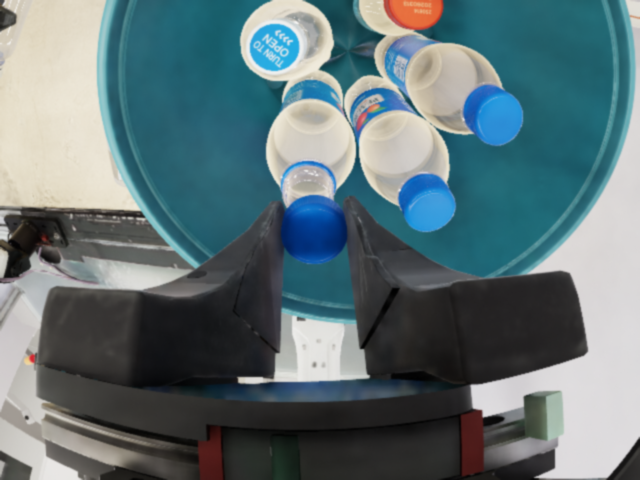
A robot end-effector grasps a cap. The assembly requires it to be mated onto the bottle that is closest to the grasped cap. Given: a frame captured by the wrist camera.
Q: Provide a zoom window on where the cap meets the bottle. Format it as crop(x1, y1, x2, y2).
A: crop(250, 170, 360, 280)
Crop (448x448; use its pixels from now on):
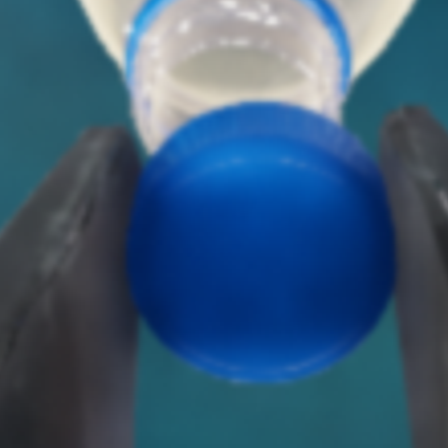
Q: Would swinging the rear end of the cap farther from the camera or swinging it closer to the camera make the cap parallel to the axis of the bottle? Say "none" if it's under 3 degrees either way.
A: Farther
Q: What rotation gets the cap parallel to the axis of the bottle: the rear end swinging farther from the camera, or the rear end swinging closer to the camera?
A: Farther
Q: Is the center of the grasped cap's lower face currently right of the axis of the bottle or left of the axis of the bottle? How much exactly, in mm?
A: Right, 3.5 mm
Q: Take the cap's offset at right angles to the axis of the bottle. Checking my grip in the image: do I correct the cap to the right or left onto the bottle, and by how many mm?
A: Left, 3.5 mm
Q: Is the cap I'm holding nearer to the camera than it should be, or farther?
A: It's farther than it should be.
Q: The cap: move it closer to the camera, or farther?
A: Closer
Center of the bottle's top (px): [235, 121]
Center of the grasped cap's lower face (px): [261, 223]
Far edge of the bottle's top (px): [233, 199]
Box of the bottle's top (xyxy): [137, 35, 332, 198]
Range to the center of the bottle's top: 16.2 cm
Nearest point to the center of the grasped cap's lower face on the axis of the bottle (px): [231, 206]
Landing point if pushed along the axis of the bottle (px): [262, 137]
